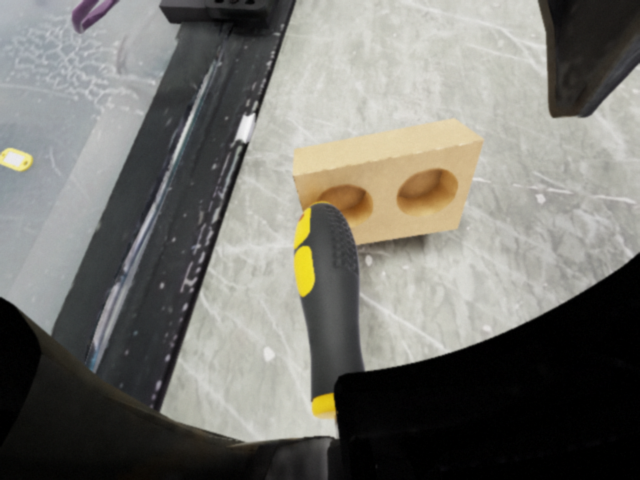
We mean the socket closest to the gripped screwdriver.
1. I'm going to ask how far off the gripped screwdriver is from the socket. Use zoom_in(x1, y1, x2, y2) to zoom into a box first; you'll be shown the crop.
zoom_in(200, 90, 480, 370)
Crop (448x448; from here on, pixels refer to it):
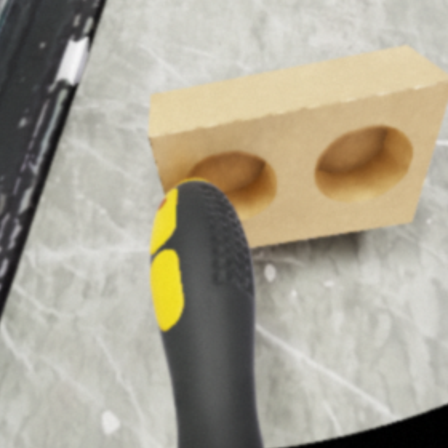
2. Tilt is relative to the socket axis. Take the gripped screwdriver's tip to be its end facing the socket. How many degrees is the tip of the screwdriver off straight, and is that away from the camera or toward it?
2°, toward the camera
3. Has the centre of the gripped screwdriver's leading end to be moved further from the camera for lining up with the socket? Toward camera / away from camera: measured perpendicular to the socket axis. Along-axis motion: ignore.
Yes
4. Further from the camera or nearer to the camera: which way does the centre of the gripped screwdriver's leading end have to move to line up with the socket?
Further
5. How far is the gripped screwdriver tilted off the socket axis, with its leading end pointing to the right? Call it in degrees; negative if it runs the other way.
0
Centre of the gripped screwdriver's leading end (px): (193,194)
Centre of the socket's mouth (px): (230,189)
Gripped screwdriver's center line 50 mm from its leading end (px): (205,303)
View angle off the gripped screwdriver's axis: 39 degrees
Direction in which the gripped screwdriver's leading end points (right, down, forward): [-0.06, -0.71, 0.70]
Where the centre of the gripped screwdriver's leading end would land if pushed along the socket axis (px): (193,190)
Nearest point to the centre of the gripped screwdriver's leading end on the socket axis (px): (231,194)
